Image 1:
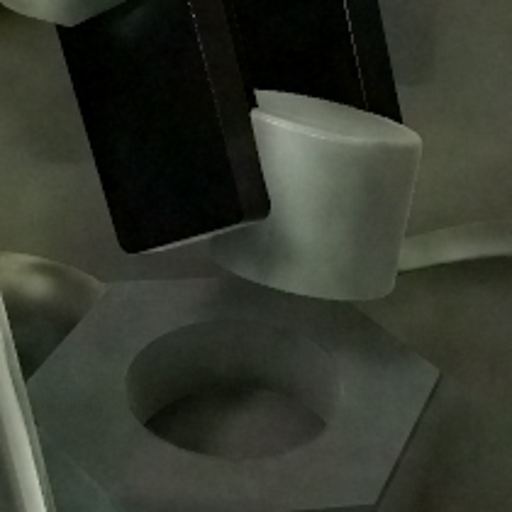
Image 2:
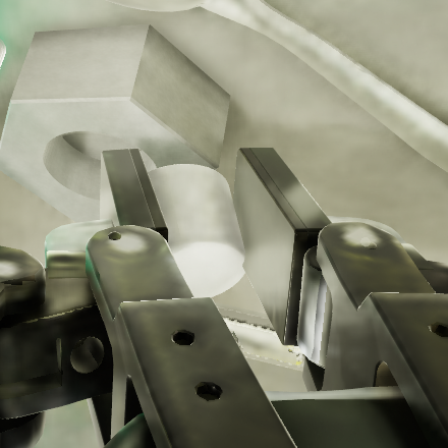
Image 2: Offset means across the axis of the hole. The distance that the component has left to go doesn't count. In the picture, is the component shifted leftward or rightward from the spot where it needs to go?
It's shifted rightward.

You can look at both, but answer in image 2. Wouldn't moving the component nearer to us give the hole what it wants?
No

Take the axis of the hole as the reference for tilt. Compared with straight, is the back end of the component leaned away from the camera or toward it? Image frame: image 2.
Toward the camera

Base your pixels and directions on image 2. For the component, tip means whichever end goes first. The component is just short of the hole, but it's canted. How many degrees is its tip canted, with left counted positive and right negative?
+18.9°
